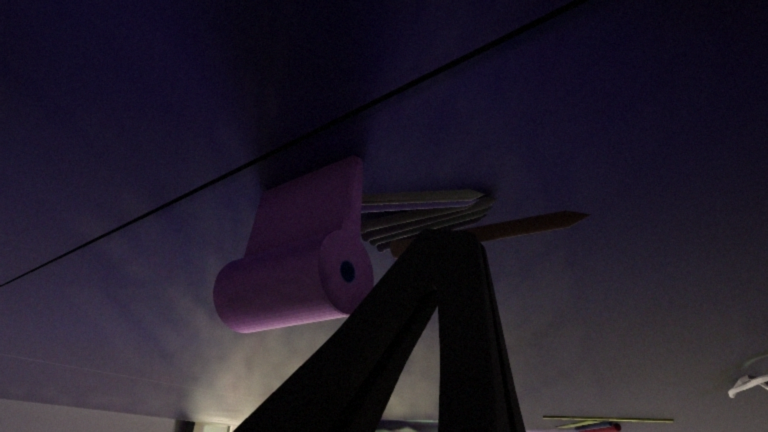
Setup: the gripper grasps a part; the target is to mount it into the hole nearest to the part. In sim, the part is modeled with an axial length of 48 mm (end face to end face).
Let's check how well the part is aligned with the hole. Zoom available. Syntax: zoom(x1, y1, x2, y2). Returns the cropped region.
zoom(300, 110, 520, 330)
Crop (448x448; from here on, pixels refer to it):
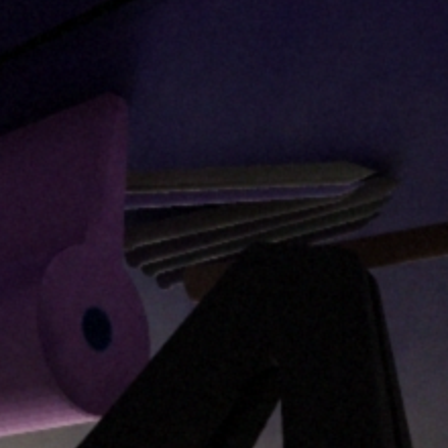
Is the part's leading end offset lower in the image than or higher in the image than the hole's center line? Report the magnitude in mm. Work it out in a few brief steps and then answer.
Leading end at (190, 283), hole at (97, 328)
Gap along the axis ≈ 15.8 mm
Pushed straight in, it lands at (96, 307)
Its miss has a component of 21.1 px toward the top of the picture
Scale that way ≈ 7.3 px/mm
Offset = 21.1 / 7.3 = 2.9 mm
Answer: 2.9 mm higher
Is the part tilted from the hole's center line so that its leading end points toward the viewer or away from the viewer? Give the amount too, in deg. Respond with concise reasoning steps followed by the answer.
If it were straight, the part would be seen about 57° from end-on
It's seen about 65° from end-on
Its tail end leans 65 - 57 = 8° away from the viewer, so its leading end points toward the viewer
Answer: 8° toward
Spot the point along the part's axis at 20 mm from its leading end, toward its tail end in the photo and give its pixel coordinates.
(339, 257)
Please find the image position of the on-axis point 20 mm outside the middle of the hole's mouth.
(218, 300)
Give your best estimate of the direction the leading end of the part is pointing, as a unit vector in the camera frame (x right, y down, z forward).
[-0.88, 0.19, 0.43]
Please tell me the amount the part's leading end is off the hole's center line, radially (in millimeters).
3.0
